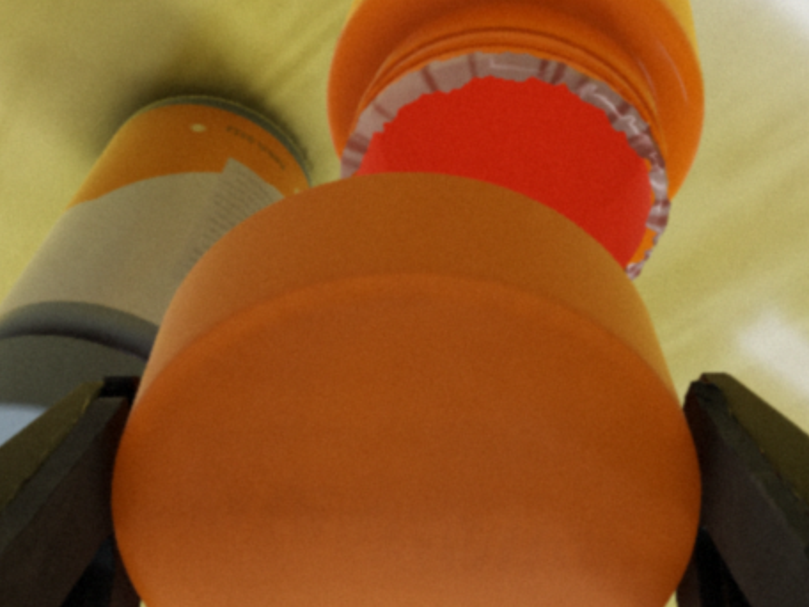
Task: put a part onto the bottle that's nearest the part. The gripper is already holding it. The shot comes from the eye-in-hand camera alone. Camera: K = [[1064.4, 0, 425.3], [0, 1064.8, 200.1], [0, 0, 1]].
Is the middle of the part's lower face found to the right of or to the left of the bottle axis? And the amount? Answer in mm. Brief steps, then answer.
Leading end at (407, 399), bottle at (501, 203)
Gap along the axis ≈ 32.0 mm
Pushed straight on, it lands at (443, 210)
Its miss has a component of 56.3 px left
Scale that way ≈ 8.16 px/mm
Offset = 56.3 / 8.16 = 6.9 mm
So: left, 6.9 mm

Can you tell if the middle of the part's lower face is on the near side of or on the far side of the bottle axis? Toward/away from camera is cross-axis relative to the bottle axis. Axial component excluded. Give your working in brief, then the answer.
Leading end at (407, 399), bottle at (501, 203)
Gap along the axis ≈ 32.0 mm
Pushed straight on, it lands at (443, 210)
Its miss has a component of 14.9 px to the far side
Scale that way ≈ 6.57 px/mm
Offset = 14.9 / 6.57 = 2.3 mm
So: far side

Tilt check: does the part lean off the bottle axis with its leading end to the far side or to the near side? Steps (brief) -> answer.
If it were straight, the part would be seen about 47° from end-on
It's seen about 37° from end-on
Its tail end leans 47 - 37 = 10° to the near side, so its leading end points to the far side
So: far side

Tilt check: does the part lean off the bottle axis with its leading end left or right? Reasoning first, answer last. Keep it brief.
Leading end at (407, 399)
10 mm back along its center line: (407, 467)
If it were straight, that would be at (392, 479)
The difference has a component of 13.4 px right
At about 10.95 px/mm, that's 13.4 / 10.95 = 1.2 mm
Its tail end leans asin(1.2 / 10) = 7° that way, so its leading end points left
So: left
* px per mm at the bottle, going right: 8.2
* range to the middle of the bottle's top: 13.0 cm
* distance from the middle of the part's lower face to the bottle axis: 7.3 mm
